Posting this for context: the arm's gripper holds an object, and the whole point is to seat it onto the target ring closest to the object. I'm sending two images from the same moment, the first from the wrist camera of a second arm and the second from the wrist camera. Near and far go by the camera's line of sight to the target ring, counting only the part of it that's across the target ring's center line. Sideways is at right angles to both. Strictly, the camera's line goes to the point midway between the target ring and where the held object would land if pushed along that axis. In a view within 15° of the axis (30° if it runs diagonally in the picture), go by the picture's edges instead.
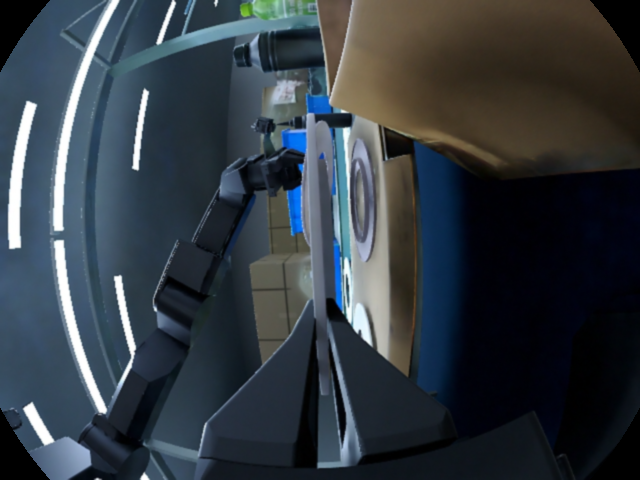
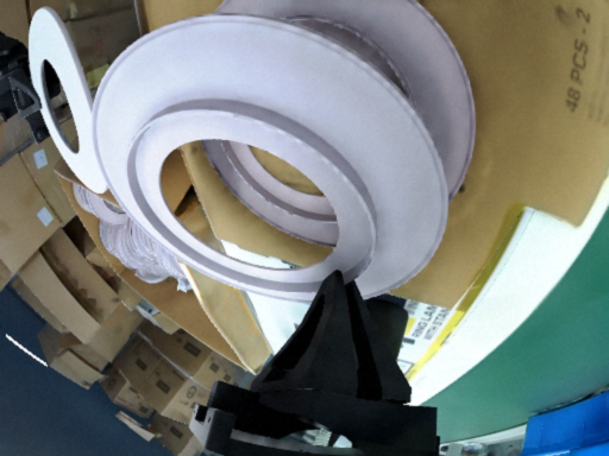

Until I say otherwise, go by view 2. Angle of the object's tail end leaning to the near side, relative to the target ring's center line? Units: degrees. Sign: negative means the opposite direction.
2
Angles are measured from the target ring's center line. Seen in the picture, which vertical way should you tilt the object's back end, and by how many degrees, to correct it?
Up, 15°
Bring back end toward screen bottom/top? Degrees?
Toward screen top, 15°
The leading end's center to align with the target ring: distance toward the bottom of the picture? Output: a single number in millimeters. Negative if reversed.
-13.9
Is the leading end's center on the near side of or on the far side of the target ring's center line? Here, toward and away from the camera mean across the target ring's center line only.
far side
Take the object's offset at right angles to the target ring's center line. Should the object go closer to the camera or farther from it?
Closer
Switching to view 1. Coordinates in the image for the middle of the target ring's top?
[355, 200]
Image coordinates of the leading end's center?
[322, 184]
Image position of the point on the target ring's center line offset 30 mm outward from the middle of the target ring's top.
[337, 201]
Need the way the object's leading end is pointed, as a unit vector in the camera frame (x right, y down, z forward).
[0.97, 0.12, -0.19]
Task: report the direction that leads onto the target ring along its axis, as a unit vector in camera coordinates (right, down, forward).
[1.00, -0.06, 0.00]
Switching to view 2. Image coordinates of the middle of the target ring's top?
[298, 132]
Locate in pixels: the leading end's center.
[243, 217]
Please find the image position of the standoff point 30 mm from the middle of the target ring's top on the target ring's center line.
[271, 154]
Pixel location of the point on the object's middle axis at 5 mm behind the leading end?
[239, 225]
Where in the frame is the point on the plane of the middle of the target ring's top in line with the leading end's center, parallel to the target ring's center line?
[290, 169]
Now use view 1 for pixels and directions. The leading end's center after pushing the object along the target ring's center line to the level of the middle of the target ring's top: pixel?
[355, 182]
